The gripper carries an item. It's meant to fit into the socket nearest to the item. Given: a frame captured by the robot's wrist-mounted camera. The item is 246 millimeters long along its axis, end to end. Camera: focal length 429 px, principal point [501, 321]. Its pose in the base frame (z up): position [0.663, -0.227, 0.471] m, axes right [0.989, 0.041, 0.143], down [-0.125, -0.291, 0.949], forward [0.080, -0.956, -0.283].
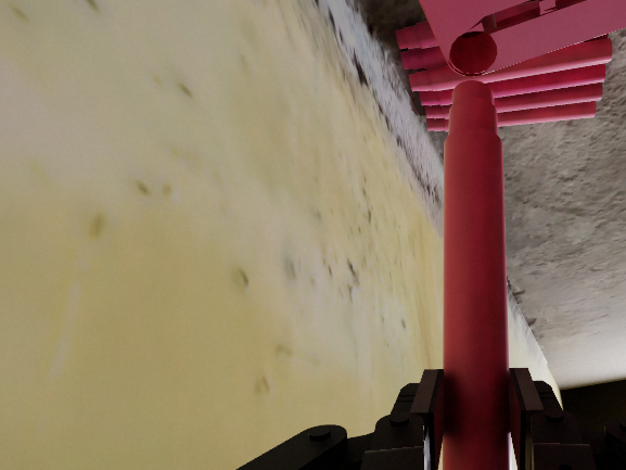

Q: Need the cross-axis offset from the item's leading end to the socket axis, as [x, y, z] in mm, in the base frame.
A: [3.2, 0.3, 0.0]
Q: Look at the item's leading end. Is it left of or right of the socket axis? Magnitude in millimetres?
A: Left, 3.3 mm
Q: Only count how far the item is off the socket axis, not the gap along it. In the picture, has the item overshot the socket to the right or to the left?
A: It has overshot to the left.
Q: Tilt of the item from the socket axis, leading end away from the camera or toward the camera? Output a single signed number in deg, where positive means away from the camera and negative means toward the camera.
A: -3.6
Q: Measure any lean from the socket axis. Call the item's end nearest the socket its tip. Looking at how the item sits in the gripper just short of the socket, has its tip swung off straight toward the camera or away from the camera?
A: Its tip has swung 3.6° toward the camera.
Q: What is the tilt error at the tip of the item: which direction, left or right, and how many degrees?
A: Right, 7.0°
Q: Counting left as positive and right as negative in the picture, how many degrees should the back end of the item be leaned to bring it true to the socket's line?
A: -7.0°
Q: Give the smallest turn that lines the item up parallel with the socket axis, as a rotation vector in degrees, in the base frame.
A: [-4, 7, 0]
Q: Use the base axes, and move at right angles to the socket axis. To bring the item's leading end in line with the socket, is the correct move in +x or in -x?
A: +x
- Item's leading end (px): [472, 96]
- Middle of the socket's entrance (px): [473, 53]
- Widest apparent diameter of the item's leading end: 42 px
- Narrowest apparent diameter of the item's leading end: 30 px
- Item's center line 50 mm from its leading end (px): [474, 201]
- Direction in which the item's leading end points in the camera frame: [-0.02, -0.98, 0.22]
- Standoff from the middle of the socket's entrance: 23.4 mm
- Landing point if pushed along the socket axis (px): [466, 54]
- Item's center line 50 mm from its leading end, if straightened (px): [488, 196]
